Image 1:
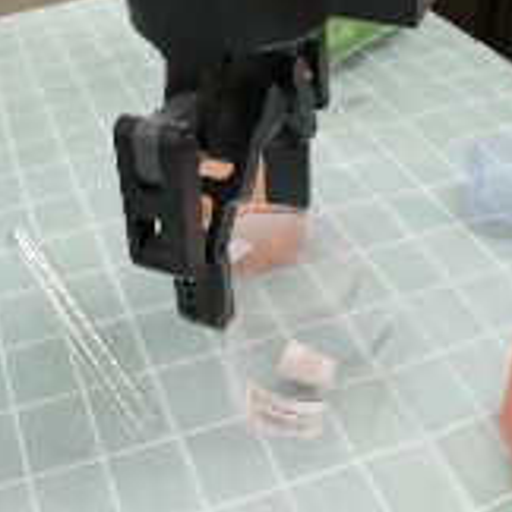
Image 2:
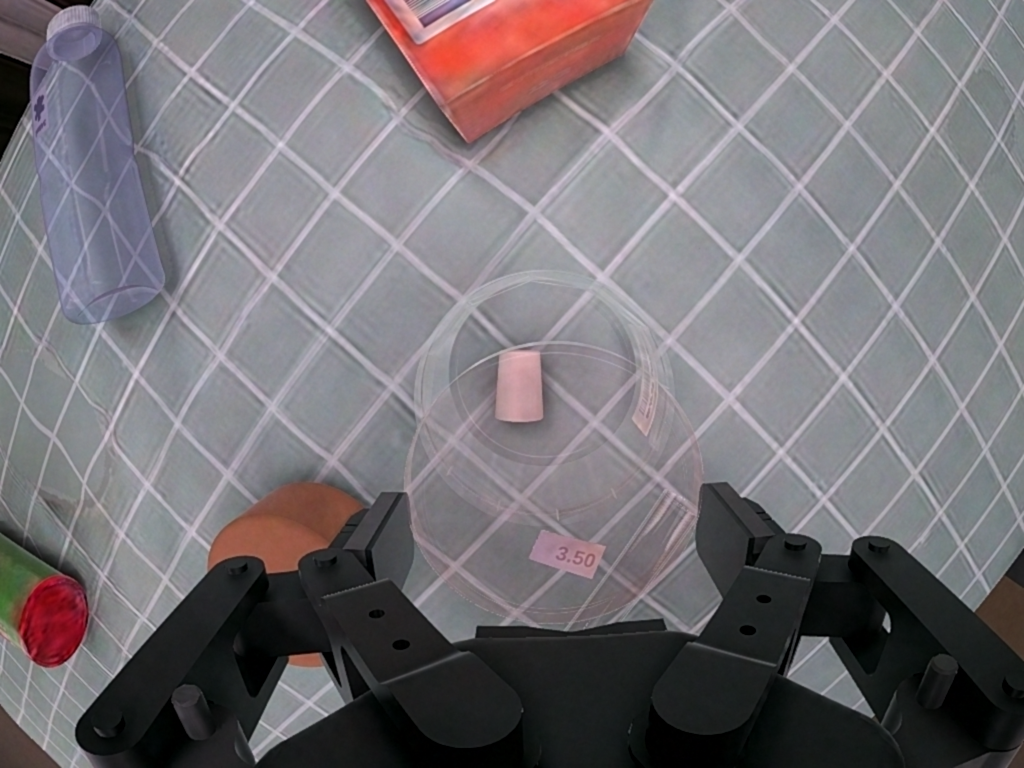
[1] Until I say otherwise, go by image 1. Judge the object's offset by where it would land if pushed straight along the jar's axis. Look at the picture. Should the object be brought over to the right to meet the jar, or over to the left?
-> right

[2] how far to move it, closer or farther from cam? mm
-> closer, 6.2 mm
